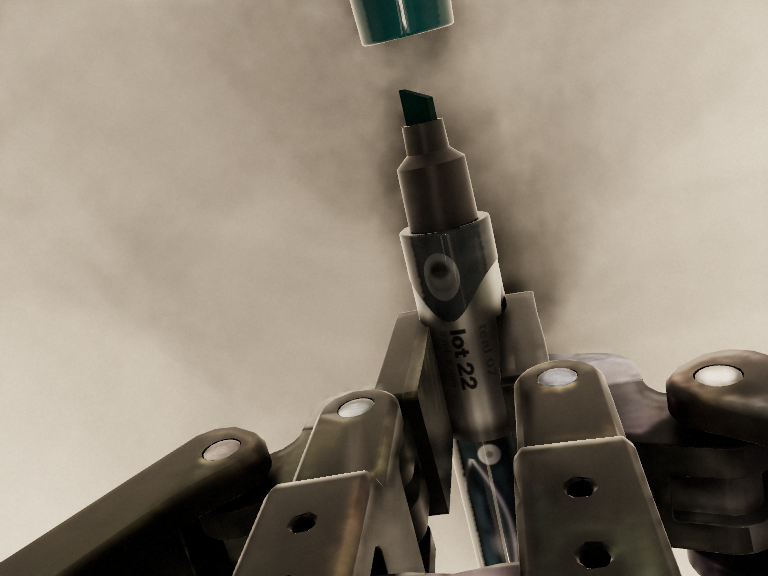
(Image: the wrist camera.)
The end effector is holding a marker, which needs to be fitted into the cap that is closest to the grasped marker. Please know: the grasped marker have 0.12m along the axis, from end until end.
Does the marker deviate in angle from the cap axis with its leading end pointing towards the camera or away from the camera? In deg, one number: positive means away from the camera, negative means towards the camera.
5.7
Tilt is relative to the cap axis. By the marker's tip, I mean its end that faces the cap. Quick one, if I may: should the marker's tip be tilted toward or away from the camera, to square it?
Toward
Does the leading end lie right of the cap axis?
no
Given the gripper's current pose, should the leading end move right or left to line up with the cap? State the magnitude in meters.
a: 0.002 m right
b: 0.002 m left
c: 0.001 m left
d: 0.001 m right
a
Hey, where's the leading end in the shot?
(409, 87)
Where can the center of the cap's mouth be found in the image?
(408, 35)
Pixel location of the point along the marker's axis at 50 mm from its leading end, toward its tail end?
(468, 355)
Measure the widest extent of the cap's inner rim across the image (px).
79 px
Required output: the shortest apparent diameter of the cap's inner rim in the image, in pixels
2 px
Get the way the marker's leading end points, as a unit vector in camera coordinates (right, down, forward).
[-0.23, -0.94, -0.24]
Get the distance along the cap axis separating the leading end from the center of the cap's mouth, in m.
0.008 m
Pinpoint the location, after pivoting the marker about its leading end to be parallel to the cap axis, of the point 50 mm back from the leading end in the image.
(466, 345)
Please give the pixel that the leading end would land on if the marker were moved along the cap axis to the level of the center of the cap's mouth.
(398, 38)
